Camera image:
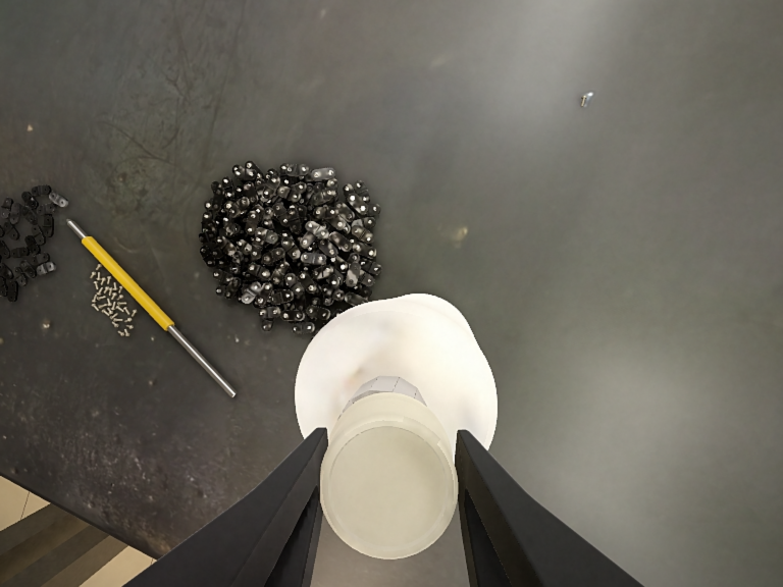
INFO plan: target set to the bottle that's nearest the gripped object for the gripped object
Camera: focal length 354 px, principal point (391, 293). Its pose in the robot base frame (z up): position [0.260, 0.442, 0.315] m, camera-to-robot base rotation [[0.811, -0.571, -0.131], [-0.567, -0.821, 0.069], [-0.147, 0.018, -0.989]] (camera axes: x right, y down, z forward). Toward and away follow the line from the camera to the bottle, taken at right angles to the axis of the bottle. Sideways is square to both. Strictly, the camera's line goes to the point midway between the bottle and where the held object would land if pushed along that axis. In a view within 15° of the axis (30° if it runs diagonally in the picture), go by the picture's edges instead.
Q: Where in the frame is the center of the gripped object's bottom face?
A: (389, 453)

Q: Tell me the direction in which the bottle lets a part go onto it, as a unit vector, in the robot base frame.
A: [0.00, 0.00, -1.00]

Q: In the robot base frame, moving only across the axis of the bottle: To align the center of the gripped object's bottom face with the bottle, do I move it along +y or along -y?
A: +y

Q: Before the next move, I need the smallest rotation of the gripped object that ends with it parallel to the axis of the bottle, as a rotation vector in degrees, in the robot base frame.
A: [1, -10, 0]

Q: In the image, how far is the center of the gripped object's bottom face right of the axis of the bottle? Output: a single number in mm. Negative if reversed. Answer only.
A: 5.3

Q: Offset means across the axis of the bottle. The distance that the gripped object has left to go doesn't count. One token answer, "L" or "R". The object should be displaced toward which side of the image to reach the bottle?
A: L

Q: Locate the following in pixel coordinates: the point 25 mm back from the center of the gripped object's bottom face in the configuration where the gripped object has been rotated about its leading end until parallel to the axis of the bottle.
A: (374, 497)

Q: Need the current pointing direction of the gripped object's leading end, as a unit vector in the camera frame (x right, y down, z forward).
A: [0.01, 0.09, 1.00]

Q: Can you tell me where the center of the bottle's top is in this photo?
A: (379, 434)

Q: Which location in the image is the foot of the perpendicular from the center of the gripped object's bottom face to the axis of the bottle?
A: (375, 445)

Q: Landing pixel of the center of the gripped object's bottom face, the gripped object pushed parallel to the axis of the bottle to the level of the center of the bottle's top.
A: (393, 442)

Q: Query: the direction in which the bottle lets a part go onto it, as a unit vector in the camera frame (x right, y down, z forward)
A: [0.15, -0.02, 0.99]

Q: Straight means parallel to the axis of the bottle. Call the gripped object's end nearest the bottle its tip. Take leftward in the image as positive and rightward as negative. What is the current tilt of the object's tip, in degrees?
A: 5°

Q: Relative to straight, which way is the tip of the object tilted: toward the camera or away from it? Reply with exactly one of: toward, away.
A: away

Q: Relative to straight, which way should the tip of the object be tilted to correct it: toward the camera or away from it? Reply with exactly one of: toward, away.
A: toward

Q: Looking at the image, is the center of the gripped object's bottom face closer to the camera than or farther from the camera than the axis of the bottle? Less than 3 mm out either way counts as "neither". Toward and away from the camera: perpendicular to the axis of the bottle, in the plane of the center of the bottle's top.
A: neither

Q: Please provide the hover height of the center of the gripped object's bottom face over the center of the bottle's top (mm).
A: 8.3 mm
